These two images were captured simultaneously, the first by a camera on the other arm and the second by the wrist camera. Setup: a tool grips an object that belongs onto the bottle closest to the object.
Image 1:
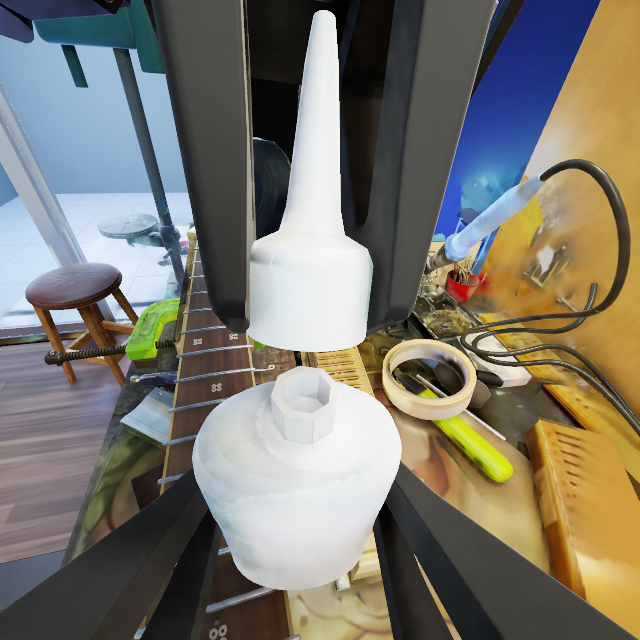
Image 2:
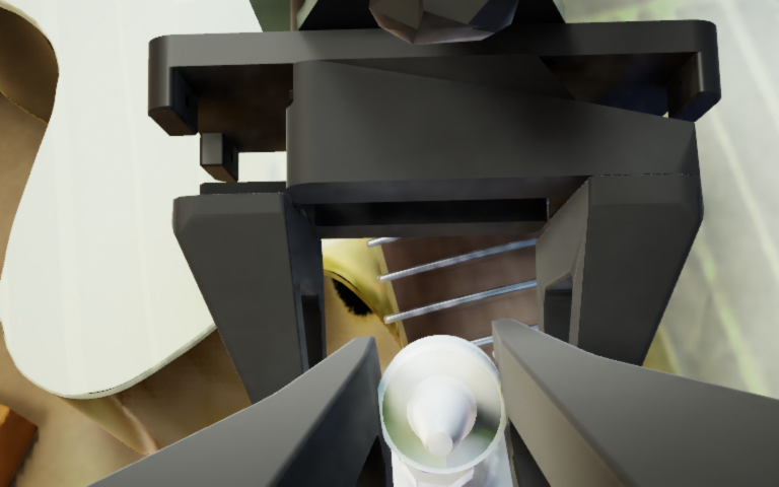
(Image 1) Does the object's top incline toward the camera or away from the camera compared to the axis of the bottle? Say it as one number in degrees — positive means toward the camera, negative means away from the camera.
-23
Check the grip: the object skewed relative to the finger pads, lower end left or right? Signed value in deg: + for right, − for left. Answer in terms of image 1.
0
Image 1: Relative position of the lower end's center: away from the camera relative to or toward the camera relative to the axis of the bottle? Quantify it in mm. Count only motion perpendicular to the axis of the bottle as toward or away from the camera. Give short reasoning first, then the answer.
Image 1: lower end at (306, 329), bottle at (305, 390)
Image 2: lower end at (442, 396), bottle at (438, 444)
Let g be the gap along the axis, d the offset away from image 1's camera, and s the offset to the right in image 1
s ≈ -0.2 mm
In image 1 it looks 8.3 mm out along the axis: 0.61 g + 0.79 d = 8.3
In image 2 it looks 6.2 mm out along the axis: 0.23 g - 0.97 d - 0.05 s = 6.2
Solving: g = 16.7 mm, d = -2.4 mm
Answer: toward, 2.4 mm
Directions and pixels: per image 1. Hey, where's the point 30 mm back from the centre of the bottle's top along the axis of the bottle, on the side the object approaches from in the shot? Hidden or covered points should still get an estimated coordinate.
(312, 232)
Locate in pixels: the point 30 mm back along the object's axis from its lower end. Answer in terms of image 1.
(321, 76)
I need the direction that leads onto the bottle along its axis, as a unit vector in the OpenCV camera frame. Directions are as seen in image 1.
[-0.06, 0.77, 0.63]
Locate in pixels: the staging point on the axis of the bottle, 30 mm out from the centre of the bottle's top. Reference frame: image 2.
(441, 385)
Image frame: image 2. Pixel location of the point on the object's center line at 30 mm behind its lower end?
(440, 434)
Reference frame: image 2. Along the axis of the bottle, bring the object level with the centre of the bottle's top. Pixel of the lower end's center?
(440, 428)
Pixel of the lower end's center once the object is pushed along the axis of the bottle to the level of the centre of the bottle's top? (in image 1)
(303, 402)
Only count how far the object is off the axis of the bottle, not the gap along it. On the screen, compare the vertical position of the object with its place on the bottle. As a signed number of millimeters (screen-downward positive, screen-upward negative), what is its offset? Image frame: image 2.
-2.4 mm
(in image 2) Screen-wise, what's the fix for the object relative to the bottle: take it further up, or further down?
Take it further down on the screen.
